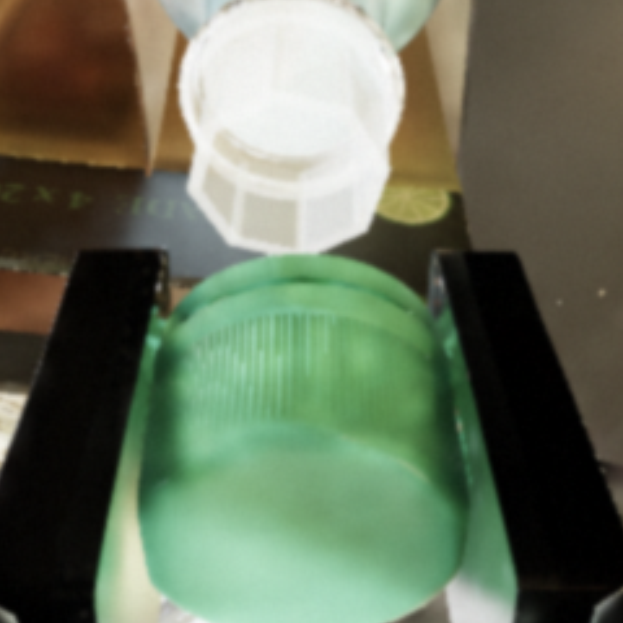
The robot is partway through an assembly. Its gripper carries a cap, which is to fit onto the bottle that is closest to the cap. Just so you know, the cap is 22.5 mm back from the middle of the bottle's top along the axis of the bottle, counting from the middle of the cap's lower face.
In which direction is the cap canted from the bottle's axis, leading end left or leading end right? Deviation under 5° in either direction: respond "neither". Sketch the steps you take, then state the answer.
Leading end at (300, 364)
10 mm back along its center line: (301, 453)
If it were straight, that would be at (298, 454)
The difference has a component of 3.1 px right
At about 12.73 px/mm, that's 3.1 / 12.73 = 0.2 mm
Its rear end leans asin(0.2 / 10) = 1° that way, so its leading end points left
=> neither

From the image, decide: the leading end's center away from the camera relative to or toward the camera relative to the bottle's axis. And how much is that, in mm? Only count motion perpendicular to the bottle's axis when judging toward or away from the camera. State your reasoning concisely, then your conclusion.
Leading end at (300, 364), bottle at (287, 180)
Gap along the axis ≈ 22.5 mm
Pushed straight on, it lands at (304, 214)
Its miss has a component of 33.1 px away from the camera
Scale that way ≈ 7.97 px/mm
Offset = 33.1 / 7.97 = 4.2 mm
=> Away, 4.2 mm
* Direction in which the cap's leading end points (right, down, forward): [-0.03, -0.62, 0.79]
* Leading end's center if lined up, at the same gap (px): (280, 328)
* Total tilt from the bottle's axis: 1°
